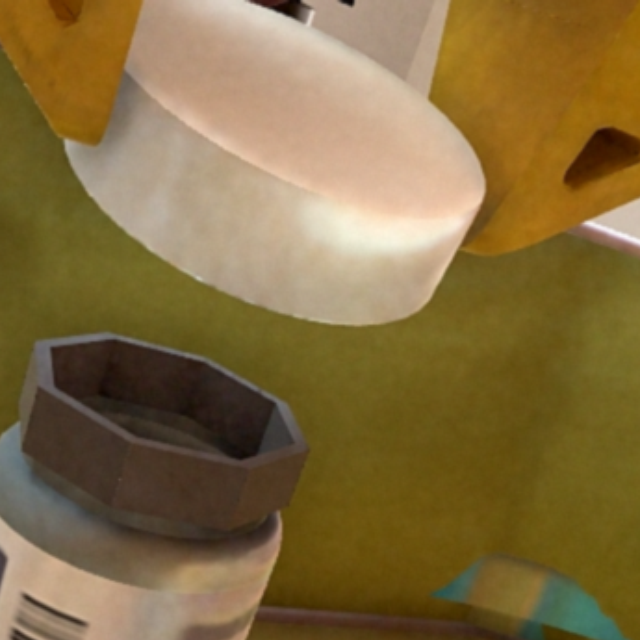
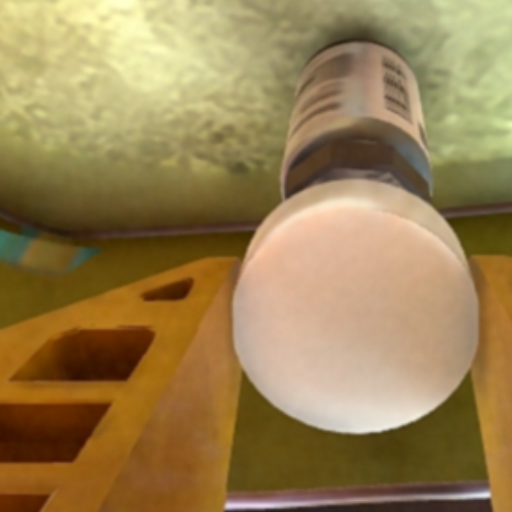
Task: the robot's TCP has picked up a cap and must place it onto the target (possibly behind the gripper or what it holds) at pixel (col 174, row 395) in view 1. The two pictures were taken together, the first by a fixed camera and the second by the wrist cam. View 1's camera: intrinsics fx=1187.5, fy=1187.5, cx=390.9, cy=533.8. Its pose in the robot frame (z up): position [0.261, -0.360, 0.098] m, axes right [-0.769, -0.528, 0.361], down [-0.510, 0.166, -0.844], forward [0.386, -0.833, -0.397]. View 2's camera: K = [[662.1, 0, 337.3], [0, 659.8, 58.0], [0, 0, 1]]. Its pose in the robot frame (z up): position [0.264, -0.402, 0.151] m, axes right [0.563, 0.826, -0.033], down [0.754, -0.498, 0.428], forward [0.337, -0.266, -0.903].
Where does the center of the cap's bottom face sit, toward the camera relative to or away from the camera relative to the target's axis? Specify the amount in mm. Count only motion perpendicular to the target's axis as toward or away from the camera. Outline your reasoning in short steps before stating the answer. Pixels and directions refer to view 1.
View 1: leading end at (257, 206), target at (174, 395)
View 2: leading end at (354, 284), target at (355, 222)
Let g be the gap along the axis, d the offset away from view 1's camera, and s the offset to the right in view 1
s ≈ 1.8 mm
In view 1 it looks 17.5 mm out along the axis: 0.93 g + 0.36 d = 17.5
In view 2 it looks 8.8 mm out along the axis: 0.63 g + 0.73 d - 0.25 s = 8.8
Solving: g = 20.9 mm, d = -5.4 mm
=> Toward, 5.4 mm
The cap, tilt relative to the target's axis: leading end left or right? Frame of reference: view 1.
Left
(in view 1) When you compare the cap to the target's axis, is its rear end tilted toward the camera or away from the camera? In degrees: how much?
Toward, 14 degrees
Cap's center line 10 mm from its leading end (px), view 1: (302, 99)
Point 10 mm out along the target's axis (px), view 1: (205, 299)
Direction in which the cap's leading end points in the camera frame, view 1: [-0.43, 0.69, 0.58]
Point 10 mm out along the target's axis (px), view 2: (355, 262)
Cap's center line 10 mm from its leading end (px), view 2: (355, 324)
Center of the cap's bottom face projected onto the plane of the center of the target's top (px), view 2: (356, 196)
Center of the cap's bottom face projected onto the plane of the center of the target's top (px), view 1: (186, 422)
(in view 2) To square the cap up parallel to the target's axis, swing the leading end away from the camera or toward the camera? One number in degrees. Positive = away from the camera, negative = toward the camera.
-14
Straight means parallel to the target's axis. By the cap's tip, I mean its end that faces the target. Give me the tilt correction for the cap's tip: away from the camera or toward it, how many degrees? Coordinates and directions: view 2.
Toward the camera, 14°
